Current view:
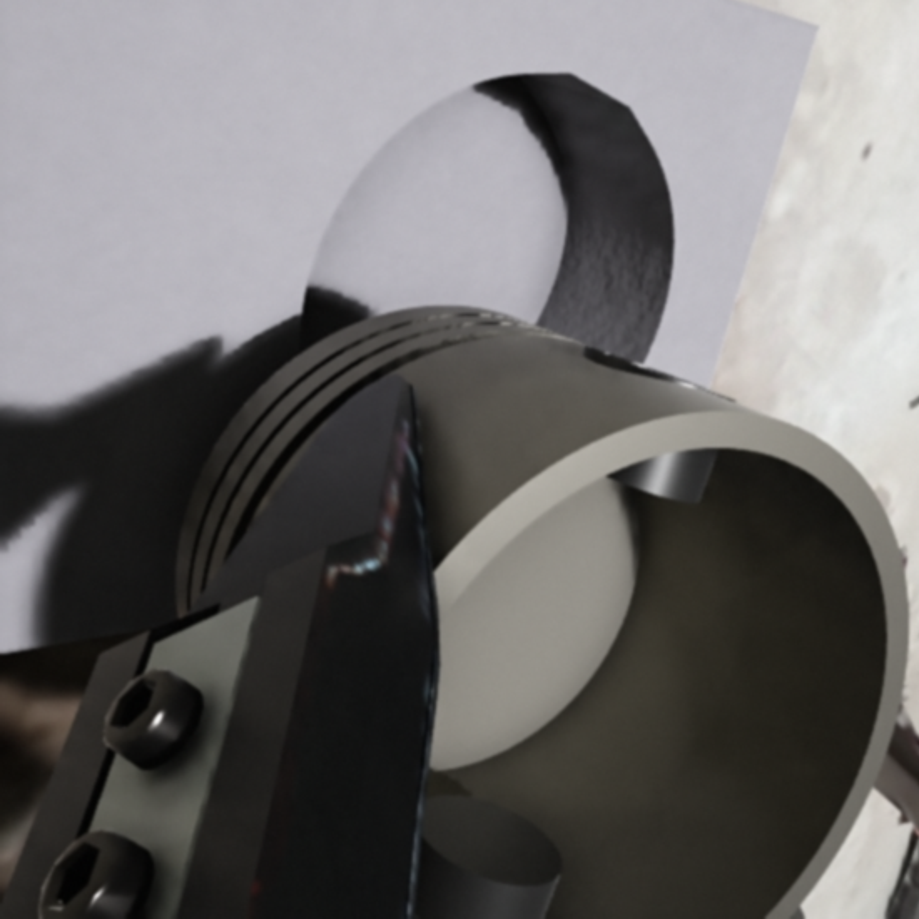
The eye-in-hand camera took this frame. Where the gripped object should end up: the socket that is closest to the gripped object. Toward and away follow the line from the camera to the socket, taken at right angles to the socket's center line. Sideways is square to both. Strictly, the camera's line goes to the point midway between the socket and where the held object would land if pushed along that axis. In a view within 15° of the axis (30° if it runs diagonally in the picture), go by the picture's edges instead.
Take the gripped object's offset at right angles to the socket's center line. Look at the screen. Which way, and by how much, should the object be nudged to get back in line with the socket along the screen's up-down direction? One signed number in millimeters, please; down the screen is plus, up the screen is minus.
-32 mm

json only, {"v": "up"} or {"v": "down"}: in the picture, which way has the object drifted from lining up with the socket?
{"v": "down"}

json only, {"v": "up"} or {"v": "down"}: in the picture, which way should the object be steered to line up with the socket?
{"v": "up"}

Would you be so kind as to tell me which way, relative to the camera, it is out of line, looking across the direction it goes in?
Toward the camera

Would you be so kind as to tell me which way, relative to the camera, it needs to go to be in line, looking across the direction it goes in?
Away from the camera

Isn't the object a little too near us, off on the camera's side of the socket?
Yes

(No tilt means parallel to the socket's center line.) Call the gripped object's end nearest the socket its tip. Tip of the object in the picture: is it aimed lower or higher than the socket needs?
lower

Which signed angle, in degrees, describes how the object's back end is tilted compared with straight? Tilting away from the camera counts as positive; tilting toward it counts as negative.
-12°

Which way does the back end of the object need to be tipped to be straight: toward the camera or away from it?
The back end needs to be tipped away from the camera.

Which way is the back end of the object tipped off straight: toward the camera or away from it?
The back end is tipped toward the camera.
